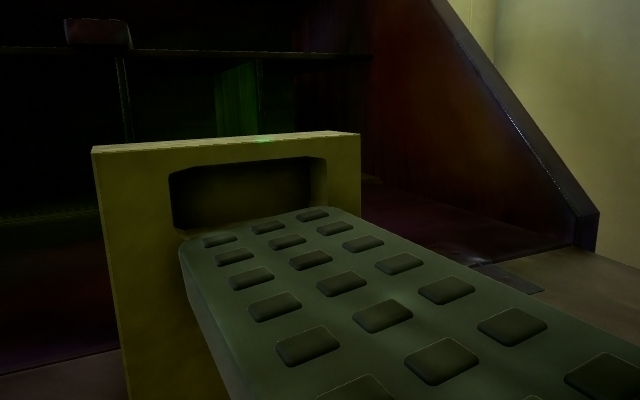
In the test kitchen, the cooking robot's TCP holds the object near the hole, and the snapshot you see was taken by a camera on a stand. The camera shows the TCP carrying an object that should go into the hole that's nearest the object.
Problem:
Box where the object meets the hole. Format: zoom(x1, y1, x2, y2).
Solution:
zoom(120, 20, 500, 400)
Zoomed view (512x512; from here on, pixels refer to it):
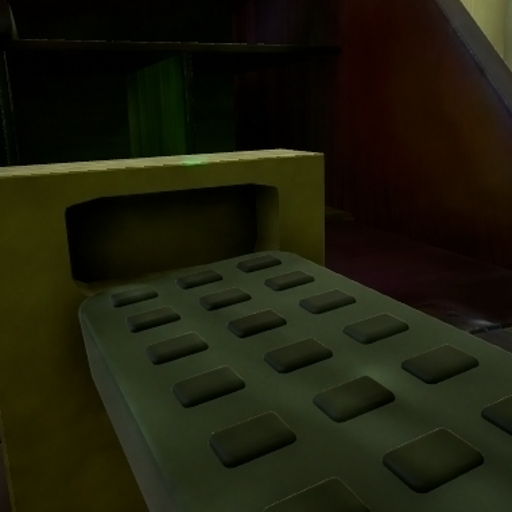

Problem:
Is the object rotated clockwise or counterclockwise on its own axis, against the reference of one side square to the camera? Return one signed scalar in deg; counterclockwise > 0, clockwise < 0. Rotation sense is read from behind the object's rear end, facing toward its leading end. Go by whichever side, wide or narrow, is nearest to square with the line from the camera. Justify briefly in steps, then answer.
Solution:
Across its leading end, its midline runs from (96, 332) to (270, 284)
Square to the camera, that would run from (123, 376) to (251, 241)
So it's rolled about 35° clockwise
=> -35

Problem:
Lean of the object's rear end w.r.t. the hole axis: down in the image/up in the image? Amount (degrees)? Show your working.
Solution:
Leading end at (189, 306)
50 mm back along its center line: (307, 416)
If it were straight, that would be at (305, 413)
The difference has a component of 4.1 px down in the image
At about 6.6 px/mm, that's 4.1 / 6.6 = 0.6 mm
Its rear end leans asin(0.6 / 50) = 1° that way, so its leading end points up in the image
=> 1 degree down

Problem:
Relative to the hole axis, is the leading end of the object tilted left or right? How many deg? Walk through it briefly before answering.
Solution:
Leading end at (189, 306)
50 mm back along its center line: (307, 416)
If it were straight, that would be at (305, 413)
The difference has a component of 1.8 px right
At about 6.5 px/mm, that's 1.8 / 6.5 = 0.3 mm
Its rear end leans asin(0.3 / 50) = 0° that way
=> 0 degrees

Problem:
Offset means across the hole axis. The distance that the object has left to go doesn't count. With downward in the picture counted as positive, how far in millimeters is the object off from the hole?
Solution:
+14.6 mm

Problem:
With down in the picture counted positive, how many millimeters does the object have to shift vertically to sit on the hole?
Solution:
-14.6 mm

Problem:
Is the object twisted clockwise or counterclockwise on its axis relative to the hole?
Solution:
counterclockwise

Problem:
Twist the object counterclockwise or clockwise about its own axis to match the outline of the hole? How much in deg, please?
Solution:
5 degrees clockwise

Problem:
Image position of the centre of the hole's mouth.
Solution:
(182, 237)

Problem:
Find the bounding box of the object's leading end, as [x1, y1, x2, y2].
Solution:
[90, 251, 271, 364]

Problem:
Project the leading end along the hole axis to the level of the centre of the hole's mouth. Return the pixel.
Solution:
(184, 302)
